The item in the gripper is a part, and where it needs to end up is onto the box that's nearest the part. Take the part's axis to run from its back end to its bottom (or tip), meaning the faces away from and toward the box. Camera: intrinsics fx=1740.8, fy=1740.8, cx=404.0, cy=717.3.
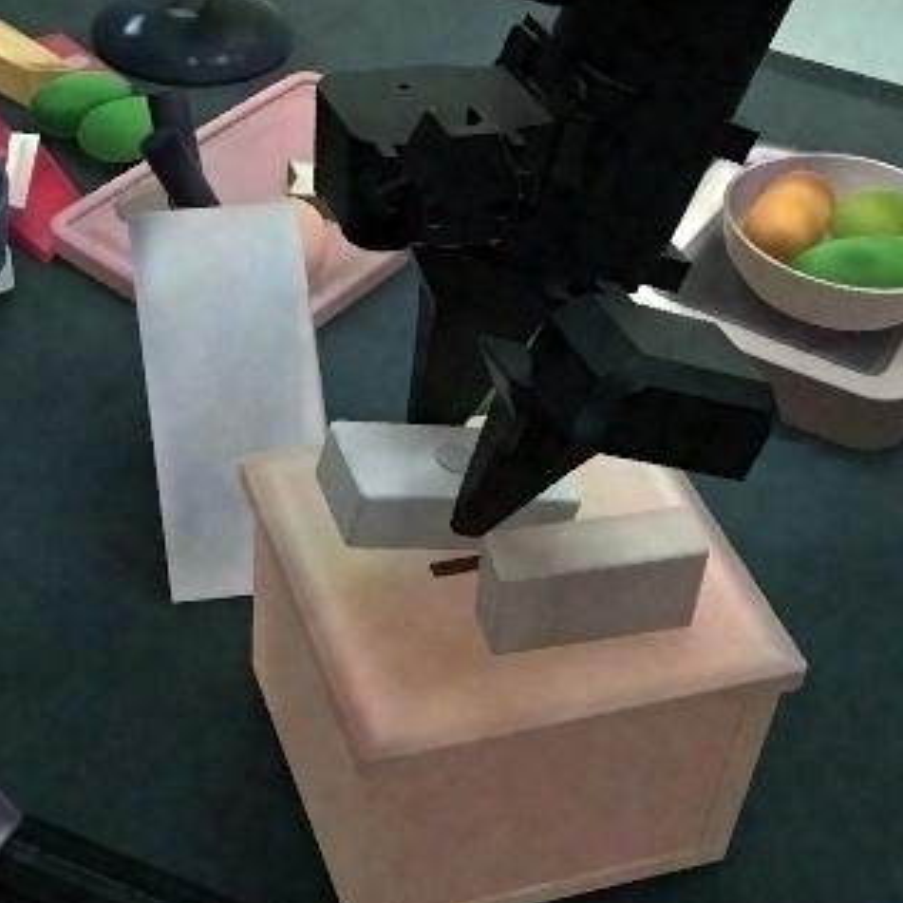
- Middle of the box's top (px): (512, 555)
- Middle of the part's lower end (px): (437, 513)
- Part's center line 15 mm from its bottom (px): (450, 477)
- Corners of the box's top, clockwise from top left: (234, 452), (632, 389), (815, 669), (361, 764)
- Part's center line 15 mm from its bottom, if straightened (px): (441, 478)
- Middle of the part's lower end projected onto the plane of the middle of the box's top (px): (432, 558)

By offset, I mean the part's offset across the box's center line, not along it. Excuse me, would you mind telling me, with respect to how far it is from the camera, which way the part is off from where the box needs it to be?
Too near the camera

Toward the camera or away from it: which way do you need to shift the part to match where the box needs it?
Away

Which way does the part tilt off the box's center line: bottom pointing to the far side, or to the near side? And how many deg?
7° to the near side

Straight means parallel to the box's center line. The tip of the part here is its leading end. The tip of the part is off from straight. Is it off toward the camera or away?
toward

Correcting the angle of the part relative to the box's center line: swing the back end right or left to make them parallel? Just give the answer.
Left

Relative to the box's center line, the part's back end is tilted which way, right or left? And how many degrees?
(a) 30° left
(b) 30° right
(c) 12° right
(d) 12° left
c

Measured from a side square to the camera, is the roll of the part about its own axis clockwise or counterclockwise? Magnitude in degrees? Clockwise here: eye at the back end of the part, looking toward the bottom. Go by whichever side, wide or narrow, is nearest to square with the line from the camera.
32° counterclockwise

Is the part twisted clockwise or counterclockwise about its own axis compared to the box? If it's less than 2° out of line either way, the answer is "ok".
ok

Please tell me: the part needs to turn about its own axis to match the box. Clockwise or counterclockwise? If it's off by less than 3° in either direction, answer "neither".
neither
